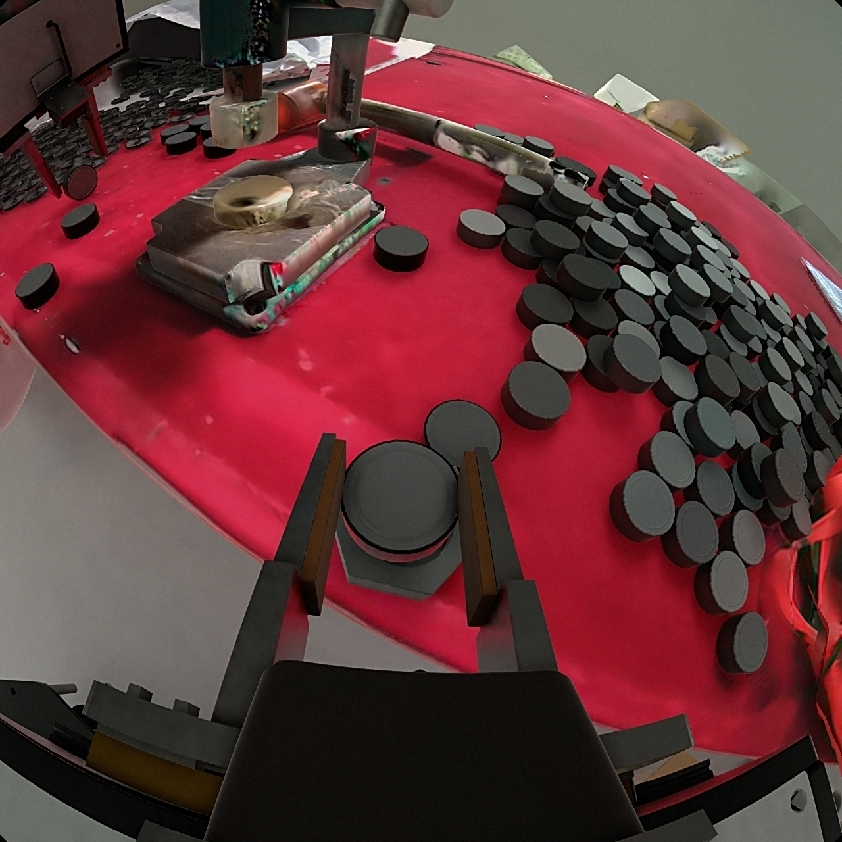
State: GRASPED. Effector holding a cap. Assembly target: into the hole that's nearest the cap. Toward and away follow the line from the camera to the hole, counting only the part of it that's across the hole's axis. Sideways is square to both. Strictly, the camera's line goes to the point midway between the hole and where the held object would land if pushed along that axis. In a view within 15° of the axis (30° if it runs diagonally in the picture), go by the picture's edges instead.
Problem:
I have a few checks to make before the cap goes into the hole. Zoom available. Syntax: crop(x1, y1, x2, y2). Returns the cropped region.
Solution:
crop(290, 430, 510, 650)
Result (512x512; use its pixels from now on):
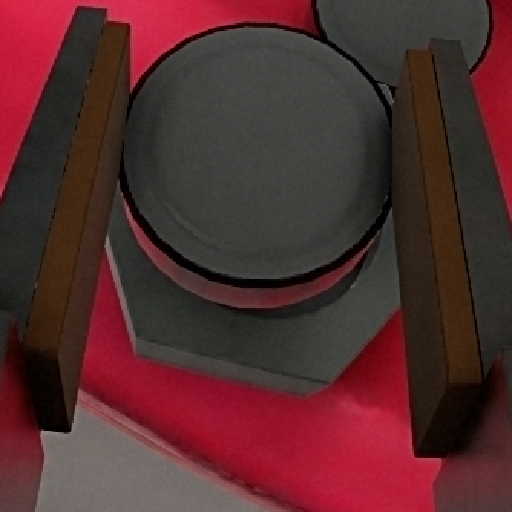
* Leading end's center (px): (254, 184)
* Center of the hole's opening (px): (271, 204)
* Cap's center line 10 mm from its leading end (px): (258, 158)
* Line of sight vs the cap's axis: 19°
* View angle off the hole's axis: 18°
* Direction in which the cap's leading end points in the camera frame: [-0.10, 0.52, 0.85]
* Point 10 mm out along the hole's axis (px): (280, 185)
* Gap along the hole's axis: 18.6 mm
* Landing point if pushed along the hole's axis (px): (238, 220)

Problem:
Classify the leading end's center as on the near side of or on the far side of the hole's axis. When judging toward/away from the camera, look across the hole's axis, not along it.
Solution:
Near side

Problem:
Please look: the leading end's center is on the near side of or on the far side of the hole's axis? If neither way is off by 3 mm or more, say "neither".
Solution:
Near side

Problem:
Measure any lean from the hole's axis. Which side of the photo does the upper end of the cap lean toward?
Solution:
The left.

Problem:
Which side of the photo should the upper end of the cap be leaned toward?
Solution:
The right.
